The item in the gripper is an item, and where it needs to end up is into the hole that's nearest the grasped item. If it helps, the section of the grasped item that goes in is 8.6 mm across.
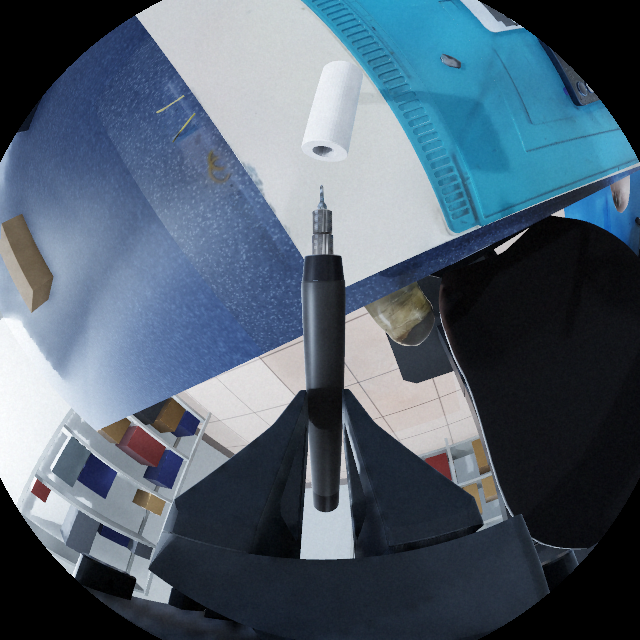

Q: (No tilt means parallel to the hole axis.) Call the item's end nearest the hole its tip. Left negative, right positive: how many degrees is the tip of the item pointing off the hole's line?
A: -11°
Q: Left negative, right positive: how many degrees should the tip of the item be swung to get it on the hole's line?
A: 11°
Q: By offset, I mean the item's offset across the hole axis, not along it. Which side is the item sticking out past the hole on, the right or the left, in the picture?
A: right
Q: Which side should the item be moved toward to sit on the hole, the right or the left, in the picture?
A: left
